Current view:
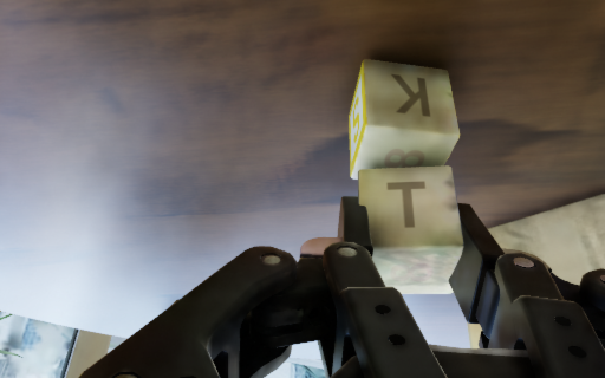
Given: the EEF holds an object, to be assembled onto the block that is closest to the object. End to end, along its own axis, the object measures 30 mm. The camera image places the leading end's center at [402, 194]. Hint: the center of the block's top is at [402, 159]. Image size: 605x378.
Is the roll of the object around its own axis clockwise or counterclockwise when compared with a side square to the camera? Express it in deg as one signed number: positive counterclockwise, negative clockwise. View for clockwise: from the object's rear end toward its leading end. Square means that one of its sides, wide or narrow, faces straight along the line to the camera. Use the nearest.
-5
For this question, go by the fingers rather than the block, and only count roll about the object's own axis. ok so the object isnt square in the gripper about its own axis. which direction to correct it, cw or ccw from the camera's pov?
cw
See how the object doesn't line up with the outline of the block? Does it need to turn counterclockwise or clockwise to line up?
clockwise
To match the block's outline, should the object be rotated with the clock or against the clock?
with
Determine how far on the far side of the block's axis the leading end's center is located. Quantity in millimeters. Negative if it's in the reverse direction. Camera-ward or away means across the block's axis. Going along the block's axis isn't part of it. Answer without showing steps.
16
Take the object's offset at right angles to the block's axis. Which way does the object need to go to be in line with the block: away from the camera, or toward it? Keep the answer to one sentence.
It needs to go toward the camera.
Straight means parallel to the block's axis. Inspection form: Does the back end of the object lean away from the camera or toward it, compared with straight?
The back end leans 4° toward the camera.
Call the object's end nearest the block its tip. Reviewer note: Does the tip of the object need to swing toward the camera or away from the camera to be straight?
The tip needs to swing 4° toward the camera.
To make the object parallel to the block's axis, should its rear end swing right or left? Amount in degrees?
0°
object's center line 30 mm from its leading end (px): [409, 271]
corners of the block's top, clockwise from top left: [366, 124], [462, 134], [432, 189], [349, 181]
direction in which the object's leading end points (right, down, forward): [0.05, -0.78, 0.62]
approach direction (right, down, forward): [0.05, -0.82, 0.57]
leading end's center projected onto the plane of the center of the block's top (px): [402, 188]
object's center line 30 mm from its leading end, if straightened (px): [408, 274]
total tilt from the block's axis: 4°
